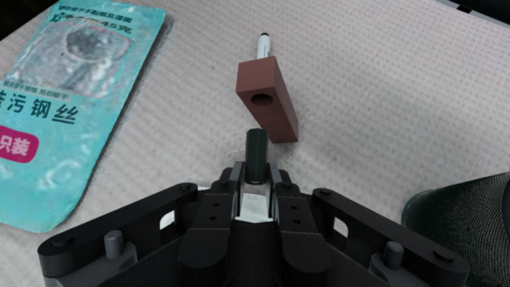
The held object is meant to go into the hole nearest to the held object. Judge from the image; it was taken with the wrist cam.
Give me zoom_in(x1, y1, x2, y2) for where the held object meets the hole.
zoom_in(190, 90, 340, 240)
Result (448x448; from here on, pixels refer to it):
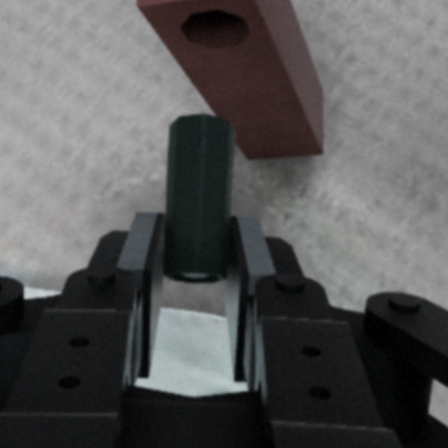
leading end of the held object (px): (202, 127)
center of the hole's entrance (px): (215, 30)
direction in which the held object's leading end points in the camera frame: [0.05, -0.93, 0.37]
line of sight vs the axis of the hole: 57 degrees
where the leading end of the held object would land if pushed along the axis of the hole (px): (207, 43)
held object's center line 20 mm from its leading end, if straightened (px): (197, 206)
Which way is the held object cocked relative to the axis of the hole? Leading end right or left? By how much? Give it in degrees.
1 degree left
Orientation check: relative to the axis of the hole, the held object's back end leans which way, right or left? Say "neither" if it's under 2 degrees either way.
neither
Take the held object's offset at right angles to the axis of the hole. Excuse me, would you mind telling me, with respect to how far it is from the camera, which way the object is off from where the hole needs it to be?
Too far from the camera
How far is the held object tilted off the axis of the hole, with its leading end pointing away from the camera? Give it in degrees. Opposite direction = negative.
0
